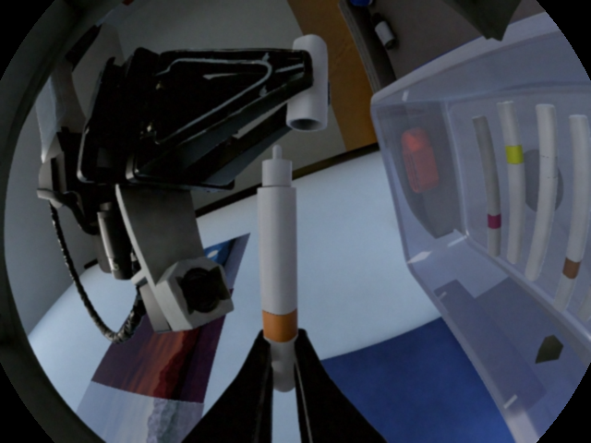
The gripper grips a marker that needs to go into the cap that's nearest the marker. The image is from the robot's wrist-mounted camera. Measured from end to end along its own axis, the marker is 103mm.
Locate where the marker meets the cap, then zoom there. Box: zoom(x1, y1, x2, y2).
zoom(210, 80, 370, 240)
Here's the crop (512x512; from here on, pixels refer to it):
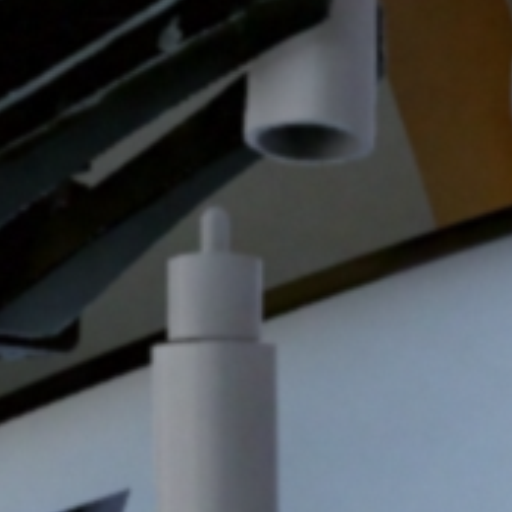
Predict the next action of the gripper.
Tilt the marker's back end 3.8° to the left, pivoting on its leading end. Shift the marker 9.8 mm to the right and 6.7 mm nearer to the camera. Then guide it straight in.
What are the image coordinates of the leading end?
(215, 207)
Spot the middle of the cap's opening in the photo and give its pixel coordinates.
(309, 143)
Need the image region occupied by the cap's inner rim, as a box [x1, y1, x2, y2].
[256, 123, 361, 161]
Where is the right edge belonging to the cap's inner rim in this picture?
(361, 147)
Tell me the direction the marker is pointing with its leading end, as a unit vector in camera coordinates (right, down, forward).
[-0.01, -1.00, -0.08]
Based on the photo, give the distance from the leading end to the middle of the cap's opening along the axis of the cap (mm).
5.8 mm
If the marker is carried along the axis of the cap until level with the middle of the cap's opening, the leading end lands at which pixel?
(218, 159)
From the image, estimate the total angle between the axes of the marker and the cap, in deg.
3.9°
